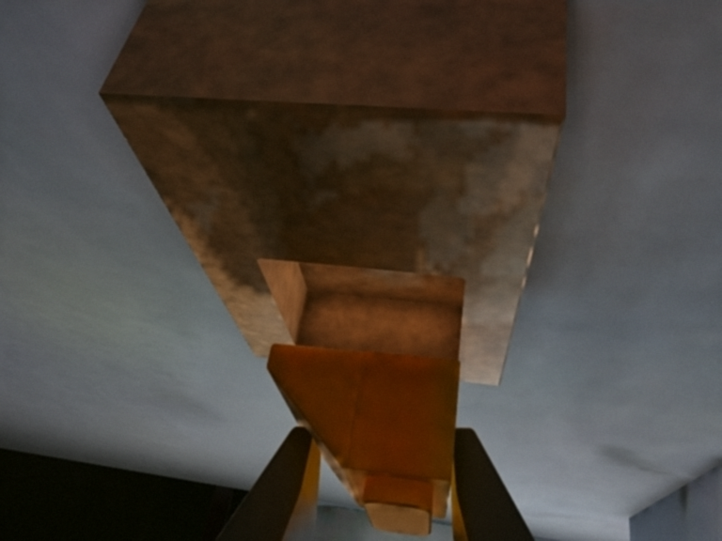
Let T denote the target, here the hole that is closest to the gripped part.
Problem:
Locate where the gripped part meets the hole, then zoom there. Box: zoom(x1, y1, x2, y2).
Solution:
zoom(190, 161, 570, 541)
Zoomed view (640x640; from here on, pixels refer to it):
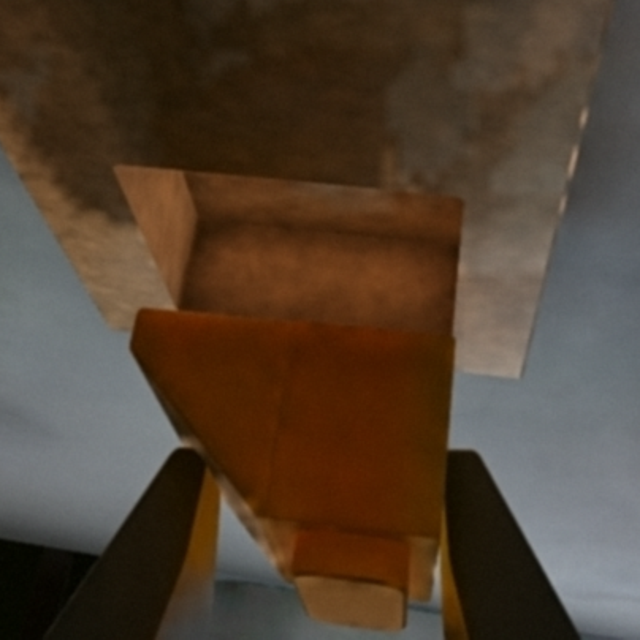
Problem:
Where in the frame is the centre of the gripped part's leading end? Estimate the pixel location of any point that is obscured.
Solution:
(304,377)
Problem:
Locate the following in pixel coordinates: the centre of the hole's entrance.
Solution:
(298,262)
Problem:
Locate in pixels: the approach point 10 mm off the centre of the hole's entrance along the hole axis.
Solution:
(284,343)
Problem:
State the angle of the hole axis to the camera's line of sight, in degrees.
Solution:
64°
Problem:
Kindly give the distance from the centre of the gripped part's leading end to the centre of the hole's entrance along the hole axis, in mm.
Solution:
12.4 mm
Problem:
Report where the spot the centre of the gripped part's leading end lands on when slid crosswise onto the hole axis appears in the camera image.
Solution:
(280,363)
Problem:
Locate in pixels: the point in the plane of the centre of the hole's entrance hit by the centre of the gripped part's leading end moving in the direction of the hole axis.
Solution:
(321,278)
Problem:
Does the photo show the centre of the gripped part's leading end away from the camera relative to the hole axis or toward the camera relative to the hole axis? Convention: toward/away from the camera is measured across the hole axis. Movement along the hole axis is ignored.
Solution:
Away
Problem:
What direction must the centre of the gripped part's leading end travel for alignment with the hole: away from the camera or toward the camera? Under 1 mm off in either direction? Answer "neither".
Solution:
Toward
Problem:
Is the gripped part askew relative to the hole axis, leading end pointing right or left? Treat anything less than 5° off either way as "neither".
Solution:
neither
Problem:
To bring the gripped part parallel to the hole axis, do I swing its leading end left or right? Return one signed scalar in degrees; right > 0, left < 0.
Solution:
1
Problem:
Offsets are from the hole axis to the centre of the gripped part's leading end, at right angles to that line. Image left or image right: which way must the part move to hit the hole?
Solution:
Image left
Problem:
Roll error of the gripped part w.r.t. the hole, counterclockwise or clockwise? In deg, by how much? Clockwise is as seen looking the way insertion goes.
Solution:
Clockwise, 1°
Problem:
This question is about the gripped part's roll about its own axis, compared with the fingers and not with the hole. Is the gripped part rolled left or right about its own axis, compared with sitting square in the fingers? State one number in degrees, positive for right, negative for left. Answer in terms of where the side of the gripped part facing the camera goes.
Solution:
0
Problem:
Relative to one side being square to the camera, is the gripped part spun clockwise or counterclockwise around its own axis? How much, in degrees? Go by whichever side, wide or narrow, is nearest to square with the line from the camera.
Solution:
Counterclockwise, 7°
